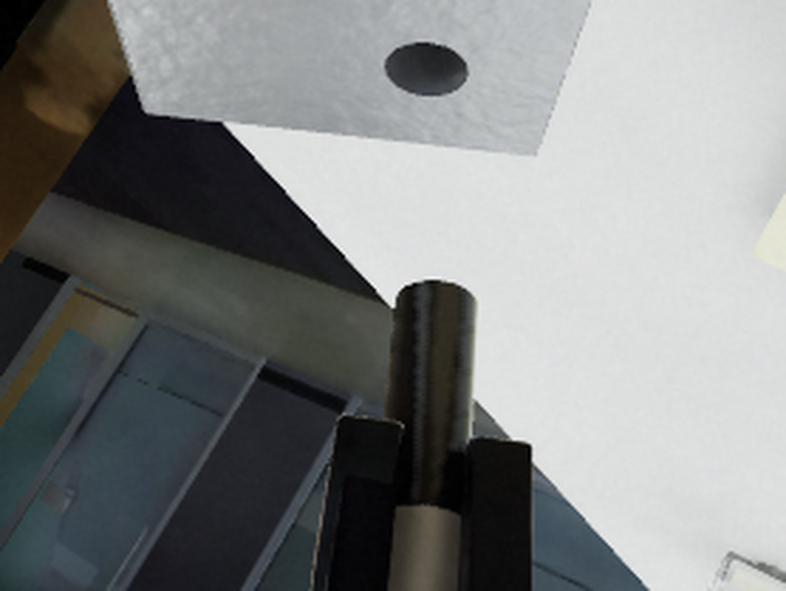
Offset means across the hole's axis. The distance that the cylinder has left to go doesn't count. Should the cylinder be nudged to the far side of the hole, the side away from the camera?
No
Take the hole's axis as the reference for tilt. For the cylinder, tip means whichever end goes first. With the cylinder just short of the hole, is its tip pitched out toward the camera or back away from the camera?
Back away from the camera
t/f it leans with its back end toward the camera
true
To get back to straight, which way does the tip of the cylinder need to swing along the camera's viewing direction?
Toward the camera
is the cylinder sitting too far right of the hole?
yes
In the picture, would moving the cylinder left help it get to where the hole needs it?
Yes
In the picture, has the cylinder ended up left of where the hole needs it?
No
